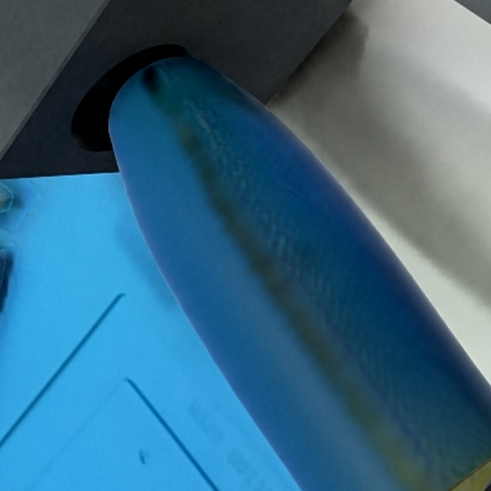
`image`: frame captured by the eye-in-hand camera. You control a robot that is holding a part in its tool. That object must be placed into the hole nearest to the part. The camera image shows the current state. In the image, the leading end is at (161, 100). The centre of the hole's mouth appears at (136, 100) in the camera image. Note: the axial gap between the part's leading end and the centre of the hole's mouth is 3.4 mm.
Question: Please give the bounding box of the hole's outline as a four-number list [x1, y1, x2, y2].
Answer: [70, 44, 195, 151]
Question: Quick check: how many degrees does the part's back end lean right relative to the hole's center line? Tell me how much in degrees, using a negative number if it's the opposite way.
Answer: -3.5
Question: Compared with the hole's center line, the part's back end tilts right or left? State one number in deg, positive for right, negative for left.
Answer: -3.5
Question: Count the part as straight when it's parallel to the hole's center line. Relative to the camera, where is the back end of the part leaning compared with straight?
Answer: Toward the camera
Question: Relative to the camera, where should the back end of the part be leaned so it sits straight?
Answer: Away from the camera
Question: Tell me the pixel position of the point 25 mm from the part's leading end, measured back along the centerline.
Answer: (208, 168)
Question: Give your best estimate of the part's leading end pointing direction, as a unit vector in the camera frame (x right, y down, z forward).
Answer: [-0.50, -0.60, 0.62]
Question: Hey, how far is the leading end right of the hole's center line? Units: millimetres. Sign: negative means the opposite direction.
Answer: +4.6
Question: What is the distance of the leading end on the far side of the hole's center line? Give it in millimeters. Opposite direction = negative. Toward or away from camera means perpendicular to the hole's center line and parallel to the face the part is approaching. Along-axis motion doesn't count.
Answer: +1.8
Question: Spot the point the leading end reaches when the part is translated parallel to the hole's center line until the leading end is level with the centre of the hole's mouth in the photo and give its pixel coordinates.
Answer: (153, 91)
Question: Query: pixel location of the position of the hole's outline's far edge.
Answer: (158, 125)
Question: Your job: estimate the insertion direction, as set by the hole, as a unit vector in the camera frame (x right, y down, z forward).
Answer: [-0.61, -0.67, 0.43]
